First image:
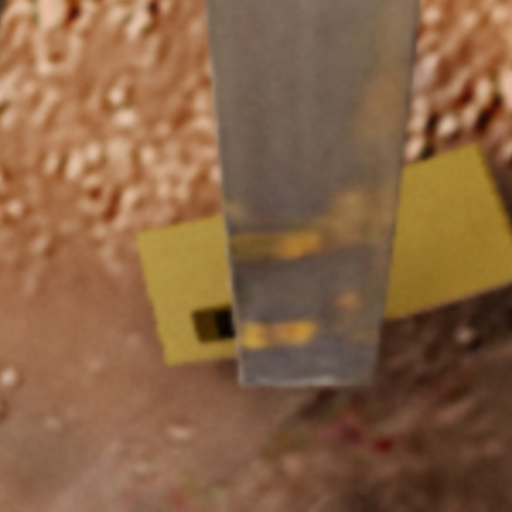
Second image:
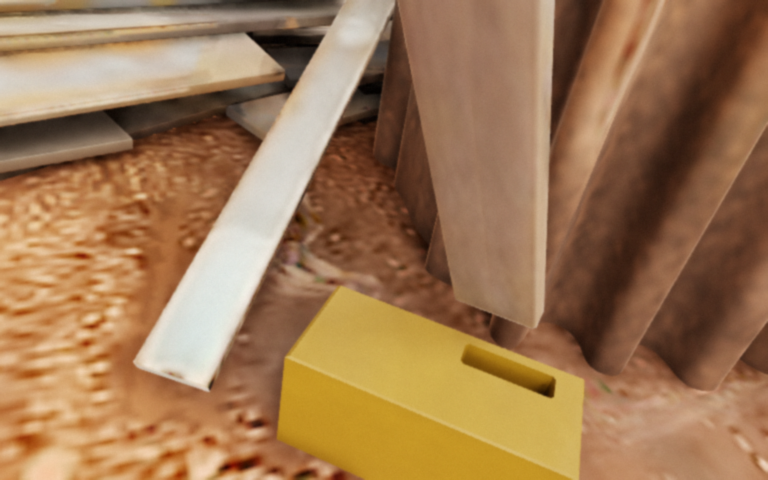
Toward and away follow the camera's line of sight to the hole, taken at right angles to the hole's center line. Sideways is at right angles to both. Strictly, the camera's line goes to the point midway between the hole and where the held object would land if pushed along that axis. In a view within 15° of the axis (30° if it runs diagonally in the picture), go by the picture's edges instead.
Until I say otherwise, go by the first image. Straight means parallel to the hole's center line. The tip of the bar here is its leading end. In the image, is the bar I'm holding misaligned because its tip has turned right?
No
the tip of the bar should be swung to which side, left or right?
right
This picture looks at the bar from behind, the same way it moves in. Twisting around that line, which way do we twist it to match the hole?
Counterclockwise.
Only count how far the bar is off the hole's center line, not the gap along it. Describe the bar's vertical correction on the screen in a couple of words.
Move it up
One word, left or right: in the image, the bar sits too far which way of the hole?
right
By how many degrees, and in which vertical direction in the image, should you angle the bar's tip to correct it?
24° up
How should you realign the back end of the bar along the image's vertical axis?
Tilt it down
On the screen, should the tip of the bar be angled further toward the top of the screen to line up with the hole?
Yes
